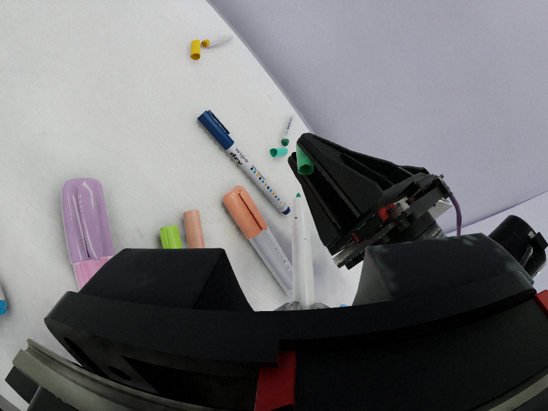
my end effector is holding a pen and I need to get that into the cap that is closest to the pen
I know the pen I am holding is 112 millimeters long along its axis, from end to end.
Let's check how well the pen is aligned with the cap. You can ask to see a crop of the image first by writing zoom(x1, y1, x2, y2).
zoom(240, 160, 340, 260)
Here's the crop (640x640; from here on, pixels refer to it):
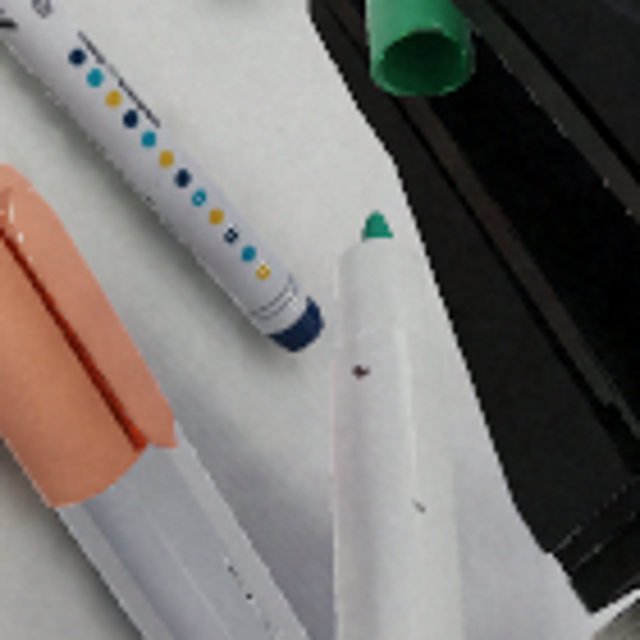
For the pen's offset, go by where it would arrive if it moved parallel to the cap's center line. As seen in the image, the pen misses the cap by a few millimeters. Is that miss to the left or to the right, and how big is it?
To the left, 7.0 mm
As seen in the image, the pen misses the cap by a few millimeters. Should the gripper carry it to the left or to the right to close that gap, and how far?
To the right, 7.0 mm
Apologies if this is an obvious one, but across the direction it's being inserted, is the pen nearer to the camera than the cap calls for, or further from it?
further
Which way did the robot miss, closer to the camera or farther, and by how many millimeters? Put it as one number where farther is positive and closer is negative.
+1.6 mm
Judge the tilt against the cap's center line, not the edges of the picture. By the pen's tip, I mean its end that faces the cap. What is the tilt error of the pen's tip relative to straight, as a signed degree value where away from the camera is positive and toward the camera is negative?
-6°
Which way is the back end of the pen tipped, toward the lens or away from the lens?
Away from the lens
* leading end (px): (375, 212)
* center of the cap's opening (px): (423, 64)
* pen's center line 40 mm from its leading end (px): (396, 554)
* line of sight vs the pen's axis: 55 degrees
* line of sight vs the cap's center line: 44 degrees
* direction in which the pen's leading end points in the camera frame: [0.00, -0.84, 0.54]
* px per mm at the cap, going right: 8.6
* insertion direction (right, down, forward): [0.01, -0.78, 0.62]
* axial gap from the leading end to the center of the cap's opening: 20.8 mm
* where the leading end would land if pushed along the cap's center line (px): (365, 79)
